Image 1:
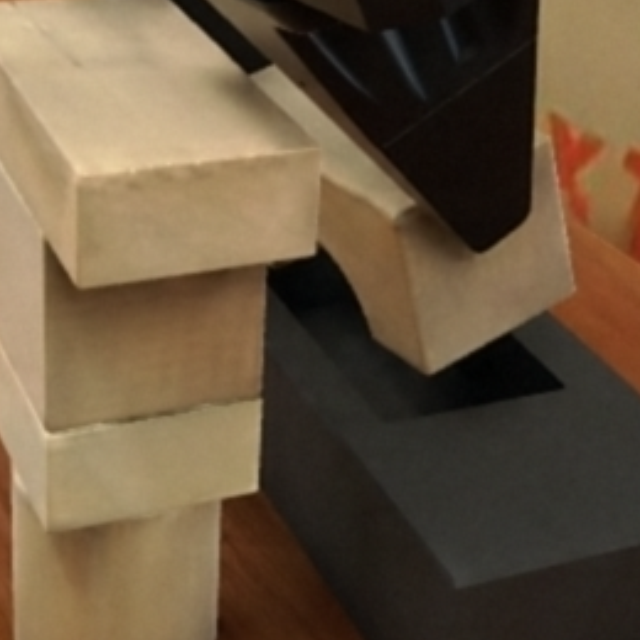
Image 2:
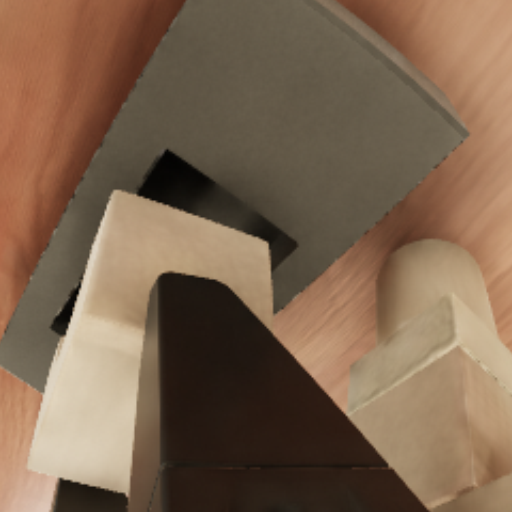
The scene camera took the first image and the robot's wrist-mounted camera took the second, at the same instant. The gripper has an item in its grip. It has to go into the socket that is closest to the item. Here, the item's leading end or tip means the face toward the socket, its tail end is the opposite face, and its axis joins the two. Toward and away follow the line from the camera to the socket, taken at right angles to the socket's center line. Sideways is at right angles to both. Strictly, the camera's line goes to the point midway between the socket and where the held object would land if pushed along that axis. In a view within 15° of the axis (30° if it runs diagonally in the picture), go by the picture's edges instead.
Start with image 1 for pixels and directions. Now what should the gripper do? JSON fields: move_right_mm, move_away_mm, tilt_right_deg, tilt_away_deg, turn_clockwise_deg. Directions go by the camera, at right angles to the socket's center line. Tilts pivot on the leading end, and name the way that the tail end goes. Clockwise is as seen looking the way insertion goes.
{"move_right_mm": -0.2, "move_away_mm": -0.2, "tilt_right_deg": 14, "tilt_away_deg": 6, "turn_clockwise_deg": 9}

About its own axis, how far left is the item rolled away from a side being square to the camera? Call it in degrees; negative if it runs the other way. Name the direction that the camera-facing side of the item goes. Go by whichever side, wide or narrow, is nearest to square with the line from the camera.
-28
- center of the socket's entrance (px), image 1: (389, 311)
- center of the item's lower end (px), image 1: (394, 266)
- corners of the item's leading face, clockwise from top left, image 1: (231, 241), (366, 174), (578, 294), (428, 379)
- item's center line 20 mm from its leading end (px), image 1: (372, 162)
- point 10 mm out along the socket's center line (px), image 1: (393, 258)
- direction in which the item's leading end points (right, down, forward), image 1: [0.18, 0.89, 0.43]
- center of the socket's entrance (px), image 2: (154, 292)
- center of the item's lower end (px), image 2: (140, 314)
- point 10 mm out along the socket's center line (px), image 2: (139, 320)
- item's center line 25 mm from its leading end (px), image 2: (125, 416)
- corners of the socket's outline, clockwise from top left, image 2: (163, 146), (300, 244), (147, 392), (48, 328)
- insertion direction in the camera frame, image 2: [0.32, -0.66, 0.68]
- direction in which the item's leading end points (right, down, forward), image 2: [0.11, -0.79, 0.60]
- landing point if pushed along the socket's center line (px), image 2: (153, 291)
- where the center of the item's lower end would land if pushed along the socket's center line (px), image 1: (390, 310)

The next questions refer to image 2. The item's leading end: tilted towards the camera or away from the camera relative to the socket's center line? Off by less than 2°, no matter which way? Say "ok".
towards

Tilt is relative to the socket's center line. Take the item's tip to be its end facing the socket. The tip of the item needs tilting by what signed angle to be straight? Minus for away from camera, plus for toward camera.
-4°
